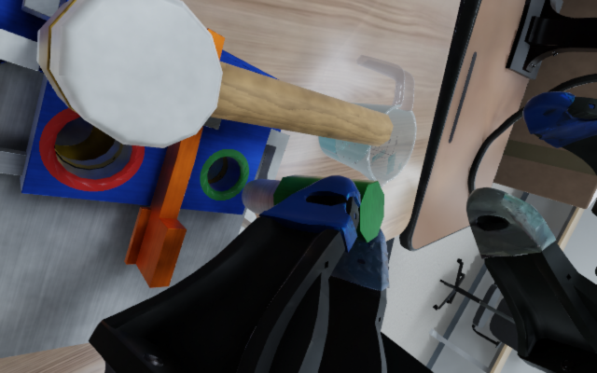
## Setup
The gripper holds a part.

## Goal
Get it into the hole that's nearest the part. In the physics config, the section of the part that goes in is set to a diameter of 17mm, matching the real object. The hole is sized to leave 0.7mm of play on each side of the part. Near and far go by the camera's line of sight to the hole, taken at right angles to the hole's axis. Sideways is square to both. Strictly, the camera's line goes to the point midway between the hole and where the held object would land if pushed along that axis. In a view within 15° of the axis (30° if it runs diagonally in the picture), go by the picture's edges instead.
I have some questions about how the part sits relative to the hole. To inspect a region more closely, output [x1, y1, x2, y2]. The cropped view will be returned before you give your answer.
[170, 160, 280, 270]
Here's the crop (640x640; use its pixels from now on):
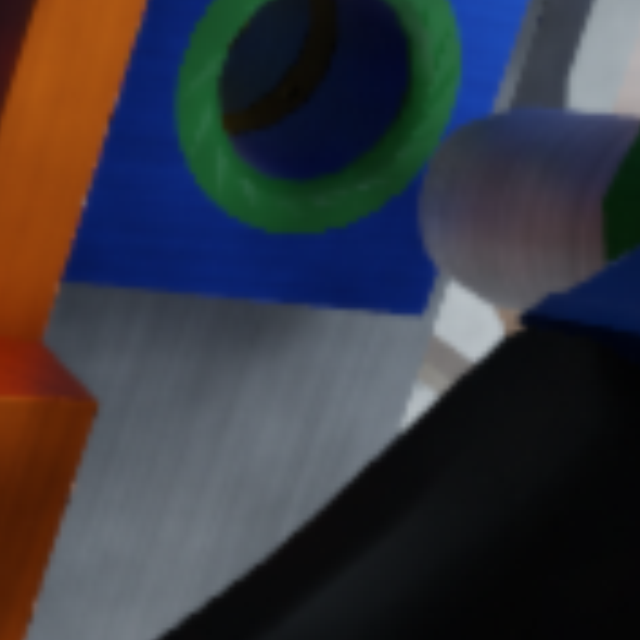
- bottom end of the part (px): (479, 202)
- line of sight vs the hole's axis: 34°
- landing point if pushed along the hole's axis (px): (402, 154)
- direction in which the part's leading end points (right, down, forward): [-0.80, -0.08, 0.59]
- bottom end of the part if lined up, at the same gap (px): (401, 133)

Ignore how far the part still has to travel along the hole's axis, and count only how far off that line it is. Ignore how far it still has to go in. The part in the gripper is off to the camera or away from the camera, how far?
Away from the camera, 10.7 mm.

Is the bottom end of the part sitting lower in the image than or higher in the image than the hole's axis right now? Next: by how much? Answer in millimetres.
1.5 mm lower

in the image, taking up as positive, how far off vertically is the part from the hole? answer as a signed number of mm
-1.5 mm
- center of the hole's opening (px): (325, 86)
